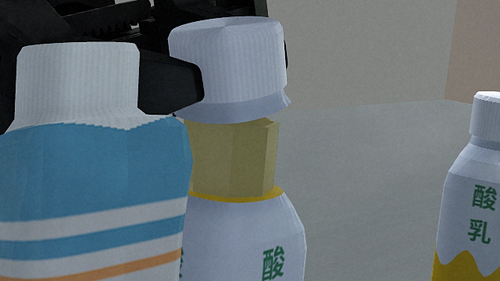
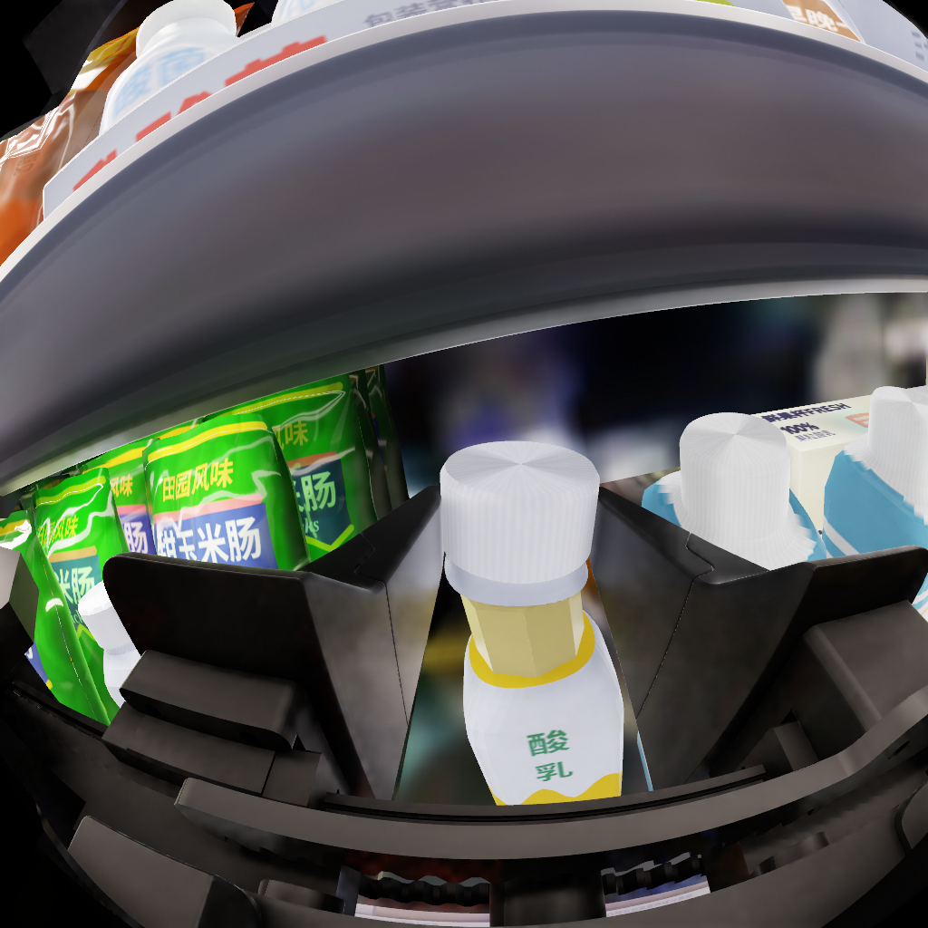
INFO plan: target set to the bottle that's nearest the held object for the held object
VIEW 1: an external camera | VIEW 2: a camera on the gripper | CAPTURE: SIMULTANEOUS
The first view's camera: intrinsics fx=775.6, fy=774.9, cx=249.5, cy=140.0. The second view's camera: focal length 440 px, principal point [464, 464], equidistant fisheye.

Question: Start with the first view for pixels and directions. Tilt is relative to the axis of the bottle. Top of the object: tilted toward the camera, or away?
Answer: Toward

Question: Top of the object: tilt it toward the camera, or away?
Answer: Away

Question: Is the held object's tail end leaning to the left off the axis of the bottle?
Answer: yes

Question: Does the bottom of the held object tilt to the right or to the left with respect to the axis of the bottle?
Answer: right
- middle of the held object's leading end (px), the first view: [232, 106]
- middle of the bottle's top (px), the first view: [231, 119]
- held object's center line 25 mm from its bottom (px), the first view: [225, 30]
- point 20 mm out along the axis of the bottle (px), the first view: [236, 58]
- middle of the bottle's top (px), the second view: [517, 575]
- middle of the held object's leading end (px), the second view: [515, 561]
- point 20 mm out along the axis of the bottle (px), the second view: [503, 507]
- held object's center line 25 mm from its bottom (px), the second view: [520, 469]
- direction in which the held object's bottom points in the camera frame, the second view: [0.01, 0.93, 0.36]
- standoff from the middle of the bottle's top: 4.3 mm
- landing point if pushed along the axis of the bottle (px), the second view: [518, 575]
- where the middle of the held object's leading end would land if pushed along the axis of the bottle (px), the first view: [231, 119]
